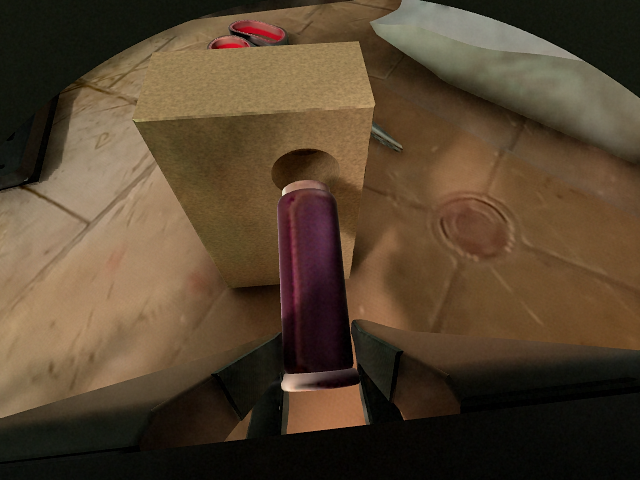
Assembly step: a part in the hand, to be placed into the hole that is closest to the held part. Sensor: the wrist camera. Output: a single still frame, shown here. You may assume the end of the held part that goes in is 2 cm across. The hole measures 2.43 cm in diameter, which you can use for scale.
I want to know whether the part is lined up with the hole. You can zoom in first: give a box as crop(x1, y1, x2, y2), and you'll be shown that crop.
crop(150, 110, 500, 460)
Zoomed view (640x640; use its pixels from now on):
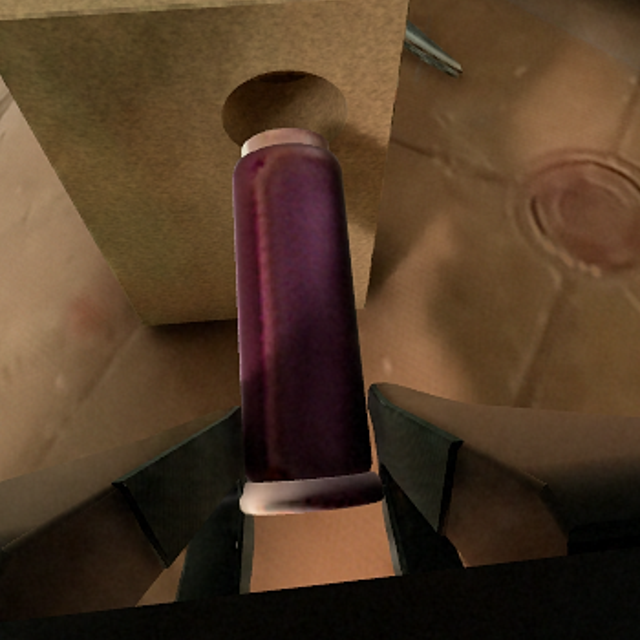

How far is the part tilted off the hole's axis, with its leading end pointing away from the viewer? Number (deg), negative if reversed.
-14

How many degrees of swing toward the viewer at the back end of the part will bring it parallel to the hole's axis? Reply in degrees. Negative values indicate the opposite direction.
14
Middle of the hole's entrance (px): x=285, y=117
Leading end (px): x=285, y=147
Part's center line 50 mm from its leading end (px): x=306, y=428
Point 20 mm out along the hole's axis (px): x=292, y=202
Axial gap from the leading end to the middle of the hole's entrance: 8 mm
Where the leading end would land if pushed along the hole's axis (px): x=282, y=116
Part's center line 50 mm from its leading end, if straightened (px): x=306, y=415
